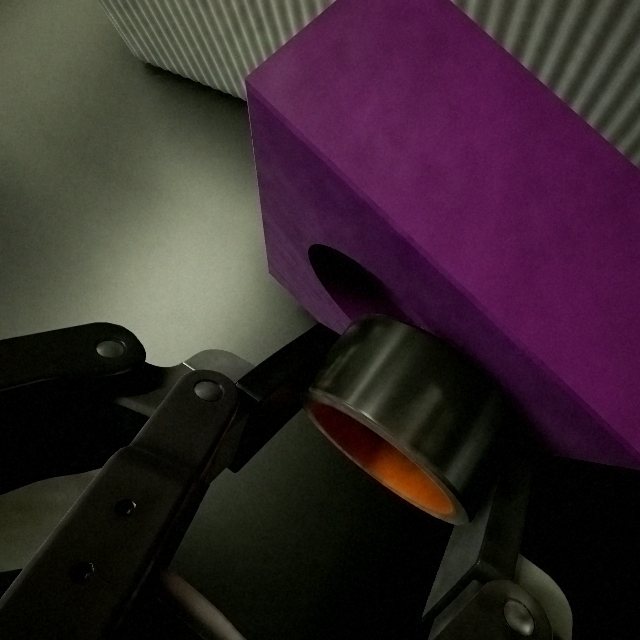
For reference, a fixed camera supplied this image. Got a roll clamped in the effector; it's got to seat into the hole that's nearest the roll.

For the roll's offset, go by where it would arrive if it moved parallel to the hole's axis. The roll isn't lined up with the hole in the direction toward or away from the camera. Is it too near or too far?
Too near

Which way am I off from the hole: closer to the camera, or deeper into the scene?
Closer to the camera.

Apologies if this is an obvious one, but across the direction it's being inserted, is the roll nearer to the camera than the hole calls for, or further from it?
nearer

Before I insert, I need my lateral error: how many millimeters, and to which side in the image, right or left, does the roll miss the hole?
19 mm, right

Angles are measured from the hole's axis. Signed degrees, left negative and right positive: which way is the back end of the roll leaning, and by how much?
+6°

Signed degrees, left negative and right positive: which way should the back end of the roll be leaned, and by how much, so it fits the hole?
-6°

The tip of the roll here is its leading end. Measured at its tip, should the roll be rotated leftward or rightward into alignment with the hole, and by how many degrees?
Rightward, 6°

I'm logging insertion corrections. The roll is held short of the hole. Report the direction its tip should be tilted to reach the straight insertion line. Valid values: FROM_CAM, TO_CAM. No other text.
TO_CAM
